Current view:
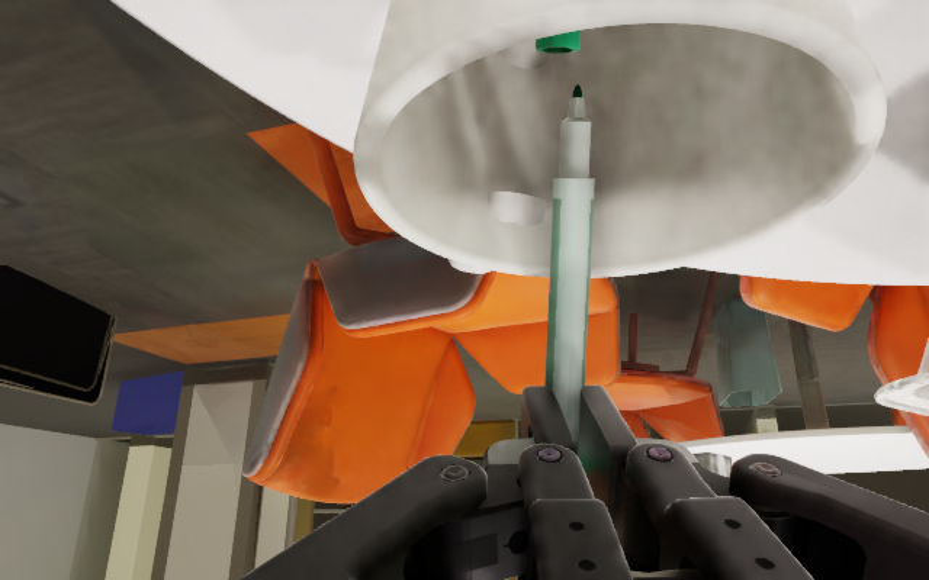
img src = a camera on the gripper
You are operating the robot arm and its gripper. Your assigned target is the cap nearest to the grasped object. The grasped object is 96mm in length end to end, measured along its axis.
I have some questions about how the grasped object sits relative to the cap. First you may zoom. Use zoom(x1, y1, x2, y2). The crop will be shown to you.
zoom(490, 0, 720, 230)
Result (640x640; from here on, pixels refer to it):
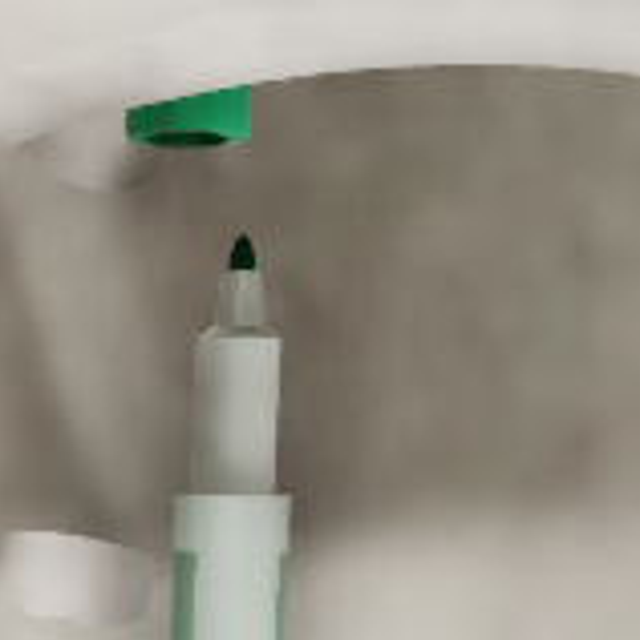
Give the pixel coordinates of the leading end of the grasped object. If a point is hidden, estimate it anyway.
(243, 234)
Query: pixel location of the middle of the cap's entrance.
(186, 139)
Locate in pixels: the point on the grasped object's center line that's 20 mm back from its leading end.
(233, 476)
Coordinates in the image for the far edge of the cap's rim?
(186, 146)
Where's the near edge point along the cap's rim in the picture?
(185, 132)
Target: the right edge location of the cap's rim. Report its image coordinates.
(230, 139)
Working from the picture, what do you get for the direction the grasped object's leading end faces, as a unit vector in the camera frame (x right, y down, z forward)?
[0.01, -0.98, -0.21]
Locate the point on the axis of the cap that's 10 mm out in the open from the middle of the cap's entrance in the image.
(179, 264)
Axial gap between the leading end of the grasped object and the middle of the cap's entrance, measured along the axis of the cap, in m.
0.007 m
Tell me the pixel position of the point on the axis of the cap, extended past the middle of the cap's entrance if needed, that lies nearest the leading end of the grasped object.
(181, 232)
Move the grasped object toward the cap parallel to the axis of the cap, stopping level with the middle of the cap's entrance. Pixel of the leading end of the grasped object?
(248, 142)
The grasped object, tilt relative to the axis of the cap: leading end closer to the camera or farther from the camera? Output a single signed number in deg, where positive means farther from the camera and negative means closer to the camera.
-1
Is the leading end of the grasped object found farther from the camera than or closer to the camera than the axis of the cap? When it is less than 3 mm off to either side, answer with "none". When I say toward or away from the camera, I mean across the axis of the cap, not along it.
none
